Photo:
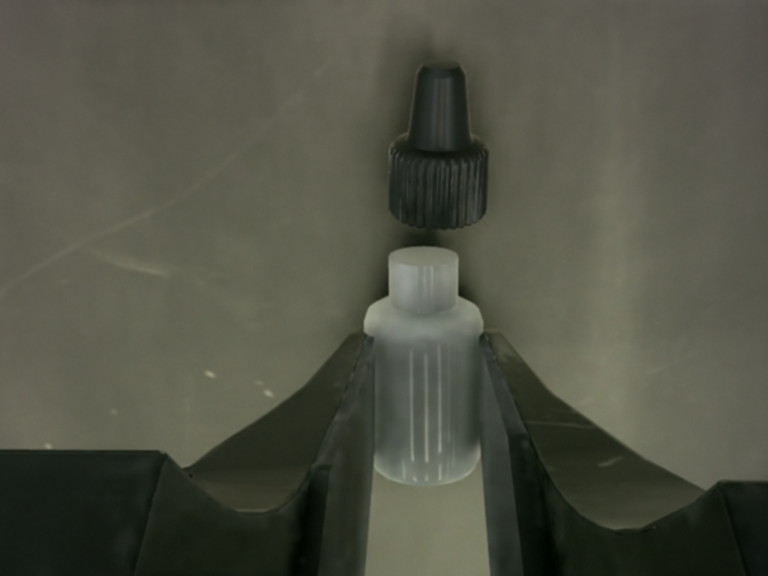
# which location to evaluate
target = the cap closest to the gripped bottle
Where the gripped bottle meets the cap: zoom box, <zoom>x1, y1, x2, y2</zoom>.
<zoom>200, 60, 610, 470</zoom>
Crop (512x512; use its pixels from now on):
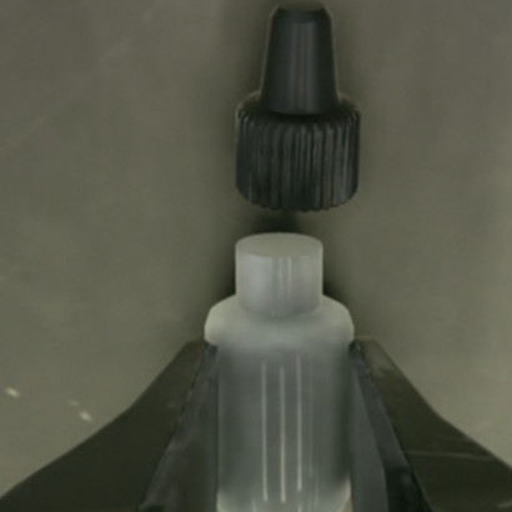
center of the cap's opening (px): x=296, y=188
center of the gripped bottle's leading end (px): x=278, y=244
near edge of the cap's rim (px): x=296, y=210
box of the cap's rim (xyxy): [247, 168, 345, 210]
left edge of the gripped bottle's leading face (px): x=235, y=244
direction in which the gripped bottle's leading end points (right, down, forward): [-0.01, -0.95, -0.32]
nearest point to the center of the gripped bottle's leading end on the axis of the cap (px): x=294, y=255
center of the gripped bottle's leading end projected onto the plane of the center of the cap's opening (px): x=280, y=178
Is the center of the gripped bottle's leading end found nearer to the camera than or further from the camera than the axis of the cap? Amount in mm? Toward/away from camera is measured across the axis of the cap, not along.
3 mm further
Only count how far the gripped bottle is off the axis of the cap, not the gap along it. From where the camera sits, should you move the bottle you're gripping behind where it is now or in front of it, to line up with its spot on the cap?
In front
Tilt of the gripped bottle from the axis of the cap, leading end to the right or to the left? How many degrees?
1 deg left
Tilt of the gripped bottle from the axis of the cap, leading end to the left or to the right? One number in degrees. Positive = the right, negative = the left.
-1
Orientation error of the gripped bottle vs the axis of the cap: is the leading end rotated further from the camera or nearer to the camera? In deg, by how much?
12 deg further
